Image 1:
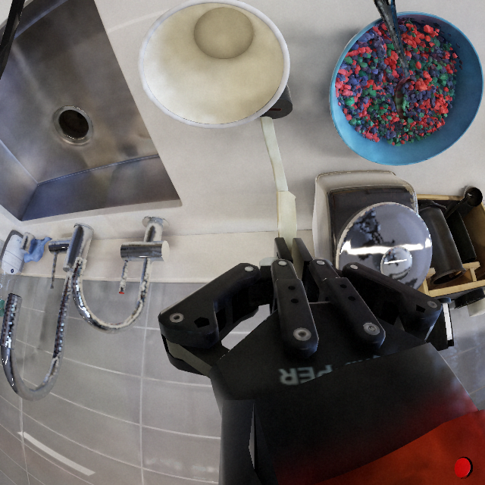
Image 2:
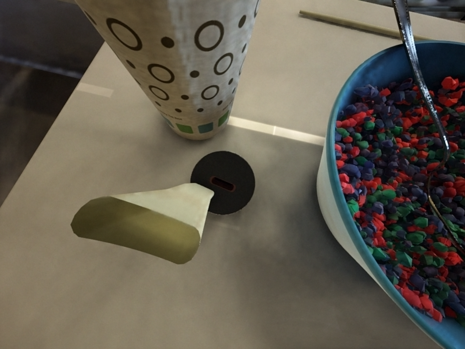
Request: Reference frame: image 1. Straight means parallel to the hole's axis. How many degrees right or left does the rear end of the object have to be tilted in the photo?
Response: 2° left.
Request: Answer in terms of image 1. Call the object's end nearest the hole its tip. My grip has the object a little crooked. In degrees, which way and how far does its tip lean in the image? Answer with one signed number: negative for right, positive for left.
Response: 2°
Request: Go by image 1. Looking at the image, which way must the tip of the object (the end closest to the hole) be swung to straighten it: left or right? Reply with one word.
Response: right
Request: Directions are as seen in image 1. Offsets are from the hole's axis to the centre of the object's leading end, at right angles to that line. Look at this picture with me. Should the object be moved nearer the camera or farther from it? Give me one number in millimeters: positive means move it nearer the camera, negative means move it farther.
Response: +3.5 mm
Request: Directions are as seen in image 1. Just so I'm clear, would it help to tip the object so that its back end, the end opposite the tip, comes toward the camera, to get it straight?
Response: No
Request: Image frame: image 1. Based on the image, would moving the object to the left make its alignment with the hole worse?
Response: Yes
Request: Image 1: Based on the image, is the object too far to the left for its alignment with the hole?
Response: Yes
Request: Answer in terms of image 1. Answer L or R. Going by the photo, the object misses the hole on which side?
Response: L
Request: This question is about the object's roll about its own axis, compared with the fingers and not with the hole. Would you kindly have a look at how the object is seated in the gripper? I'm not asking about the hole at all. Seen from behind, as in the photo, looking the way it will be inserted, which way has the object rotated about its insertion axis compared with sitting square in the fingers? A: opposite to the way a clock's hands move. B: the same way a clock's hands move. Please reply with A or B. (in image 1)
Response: B
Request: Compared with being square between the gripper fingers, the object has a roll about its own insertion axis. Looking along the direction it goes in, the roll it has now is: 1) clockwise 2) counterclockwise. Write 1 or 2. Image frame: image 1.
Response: 1
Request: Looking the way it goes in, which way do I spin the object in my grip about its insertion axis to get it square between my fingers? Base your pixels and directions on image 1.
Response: Counterclockwise
